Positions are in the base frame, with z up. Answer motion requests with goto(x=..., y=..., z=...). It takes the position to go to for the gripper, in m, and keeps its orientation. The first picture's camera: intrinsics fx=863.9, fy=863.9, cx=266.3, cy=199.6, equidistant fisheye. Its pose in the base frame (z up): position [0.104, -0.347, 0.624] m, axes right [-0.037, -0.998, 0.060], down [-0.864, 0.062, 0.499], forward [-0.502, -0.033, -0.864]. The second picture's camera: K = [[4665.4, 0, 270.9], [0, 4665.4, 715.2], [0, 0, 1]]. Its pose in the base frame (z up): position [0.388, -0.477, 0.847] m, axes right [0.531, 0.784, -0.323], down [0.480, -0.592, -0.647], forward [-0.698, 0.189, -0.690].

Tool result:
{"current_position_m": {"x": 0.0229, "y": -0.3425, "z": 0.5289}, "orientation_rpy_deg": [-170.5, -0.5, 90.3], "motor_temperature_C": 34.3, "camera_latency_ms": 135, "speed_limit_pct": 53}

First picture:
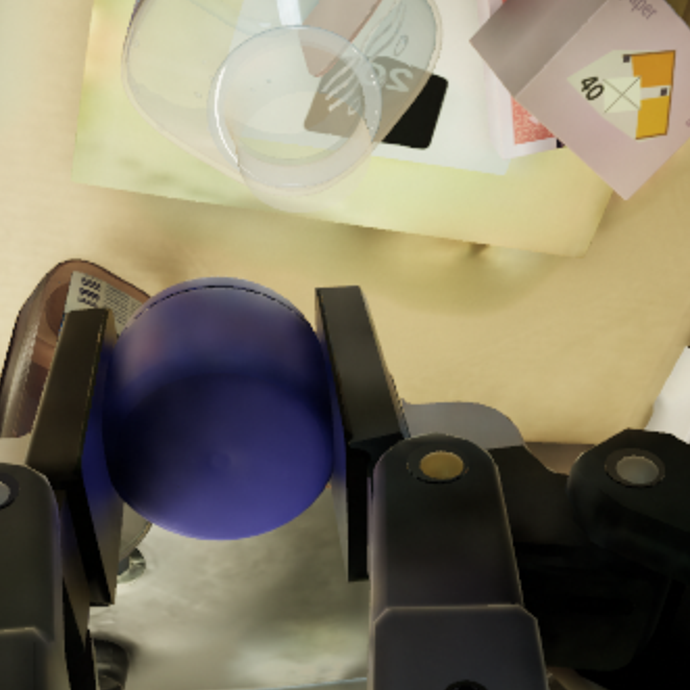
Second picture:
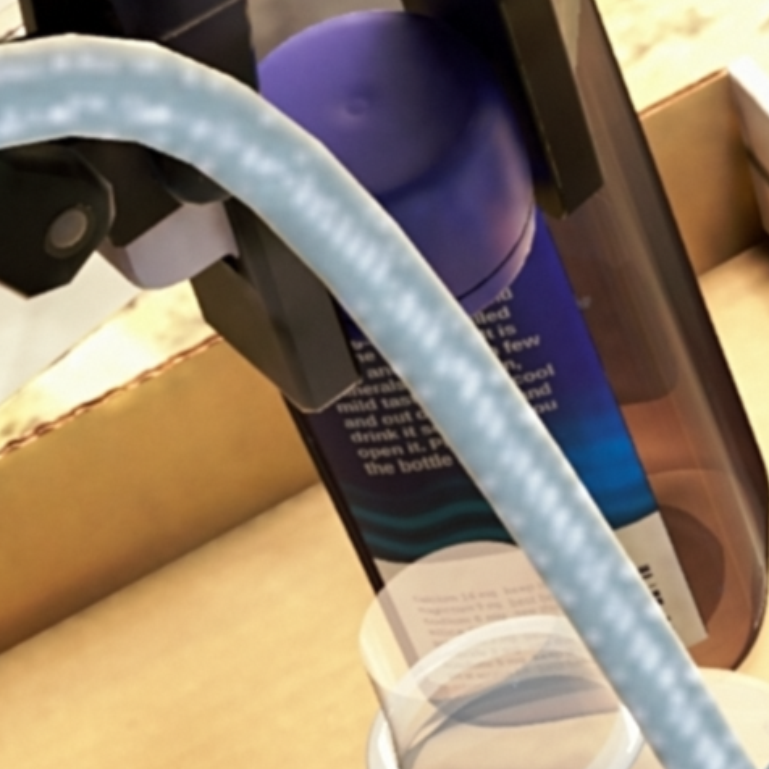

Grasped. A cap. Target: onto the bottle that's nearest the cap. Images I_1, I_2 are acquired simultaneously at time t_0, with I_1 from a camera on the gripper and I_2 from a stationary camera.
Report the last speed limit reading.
53%
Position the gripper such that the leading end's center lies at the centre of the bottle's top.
goto(x=0.0361, y=-0.3585, z=0.4915)
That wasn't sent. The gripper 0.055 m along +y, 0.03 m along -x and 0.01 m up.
goto(x=-0.0071, y=-0.2875, z=0.5389)
